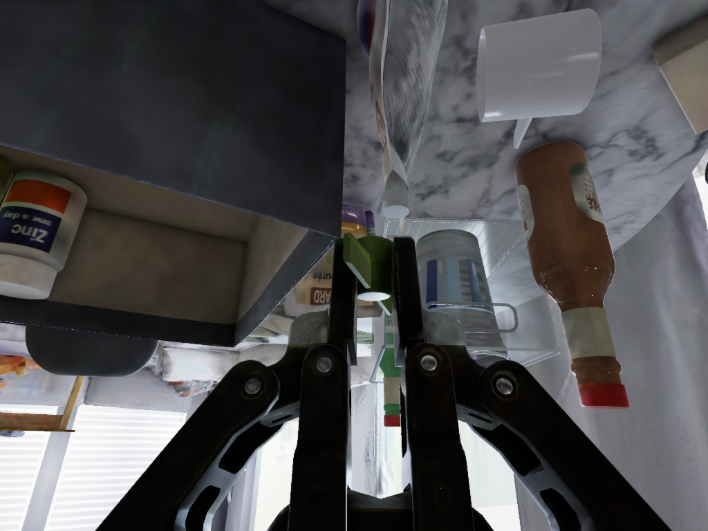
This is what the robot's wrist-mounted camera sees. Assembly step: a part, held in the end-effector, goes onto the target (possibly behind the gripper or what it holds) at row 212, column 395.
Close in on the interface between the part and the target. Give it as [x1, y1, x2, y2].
[320, 180, 450, 310]
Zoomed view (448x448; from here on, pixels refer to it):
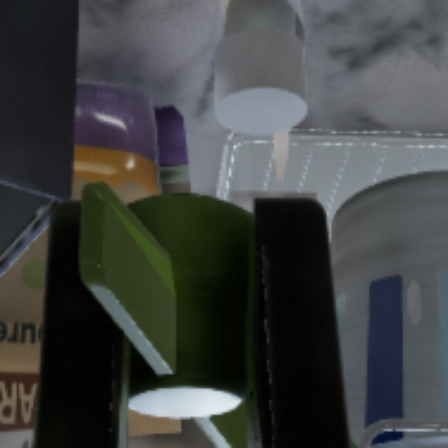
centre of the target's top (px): [261, 112]
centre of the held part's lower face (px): [178, 218]
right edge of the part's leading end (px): [260, 216]
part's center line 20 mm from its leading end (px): [180, 399]
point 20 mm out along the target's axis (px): [264, 284]
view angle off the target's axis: 59°
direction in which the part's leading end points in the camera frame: [0.01, -0.93, 0.36]

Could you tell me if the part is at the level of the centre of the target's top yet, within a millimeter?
no
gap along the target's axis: 10.7 mm
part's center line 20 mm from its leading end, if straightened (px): [177, 396]
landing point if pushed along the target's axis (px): [179, 129]

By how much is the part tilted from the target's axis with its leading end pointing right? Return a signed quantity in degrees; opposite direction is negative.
-1

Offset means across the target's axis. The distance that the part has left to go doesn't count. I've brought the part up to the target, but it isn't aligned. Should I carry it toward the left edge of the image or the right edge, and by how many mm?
The right edge, 8.8 mm

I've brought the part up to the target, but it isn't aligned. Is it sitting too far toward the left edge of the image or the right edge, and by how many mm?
The left edge, 8.8 mm

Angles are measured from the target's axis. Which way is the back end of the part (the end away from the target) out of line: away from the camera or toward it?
Away from the camera

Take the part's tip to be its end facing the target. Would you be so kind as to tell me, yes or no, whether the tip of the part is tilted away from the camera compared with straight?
No

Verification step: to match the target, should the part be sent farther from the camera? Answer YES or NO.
NO

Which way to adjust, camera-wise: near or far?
Near.
